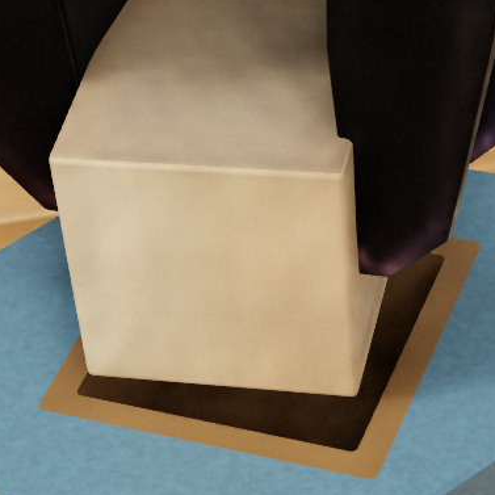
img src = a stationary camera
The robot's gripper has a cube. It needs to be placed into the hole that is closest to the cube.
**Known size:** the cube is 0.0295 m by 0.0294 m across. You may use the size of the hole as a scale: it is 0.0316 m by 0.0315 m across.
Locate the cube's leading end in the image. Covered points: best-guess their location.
(249, 296)
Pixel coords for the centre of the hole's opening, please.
(263, 324)
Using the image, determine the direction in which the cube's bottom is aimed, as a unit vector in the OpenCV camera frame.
[0.14, 0.67, 0.73]
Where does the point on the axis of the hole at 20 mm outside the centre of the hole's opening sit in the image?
(251, 179)
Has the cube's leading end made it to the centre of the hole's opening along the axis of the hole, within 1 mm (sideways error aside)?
yes
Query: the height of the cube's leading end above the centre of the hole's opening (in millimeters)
0.5 mm
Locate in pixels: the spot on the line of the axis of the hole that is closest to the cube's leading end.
(263, 321)
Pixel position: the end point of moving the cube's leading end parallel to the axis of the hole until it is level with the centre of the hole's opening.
(249, 299)
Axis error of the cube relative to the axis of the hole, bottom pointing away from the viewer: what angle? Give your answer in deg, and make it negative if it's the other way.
0
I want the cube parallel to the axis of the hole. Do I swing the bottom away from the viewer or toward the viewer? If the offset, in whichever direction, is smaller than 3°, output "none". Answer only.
none
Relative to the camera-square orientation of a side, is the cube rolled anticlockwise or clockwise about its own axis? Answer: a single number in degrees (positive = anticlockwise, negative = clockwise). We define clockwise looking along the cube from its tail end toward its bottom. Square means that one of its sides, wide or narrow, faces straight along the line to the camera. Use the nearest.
-16
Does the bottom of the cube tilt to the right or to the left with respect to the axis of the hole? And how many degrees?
right, 1°
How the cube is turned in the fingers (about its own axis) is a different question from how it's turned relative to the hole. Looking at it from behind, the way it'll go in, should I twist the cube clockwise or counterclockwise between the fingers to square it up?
clockwise
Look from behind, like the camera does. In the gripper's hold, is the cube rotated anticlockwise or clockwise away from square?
It's rotated anticlockwise by 8 degrees.
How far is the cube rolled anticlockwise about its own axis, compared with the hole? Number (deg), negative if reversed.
8
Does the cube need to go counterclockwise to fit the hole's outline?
No
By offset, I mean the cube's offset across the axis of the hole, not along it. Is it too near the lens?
No
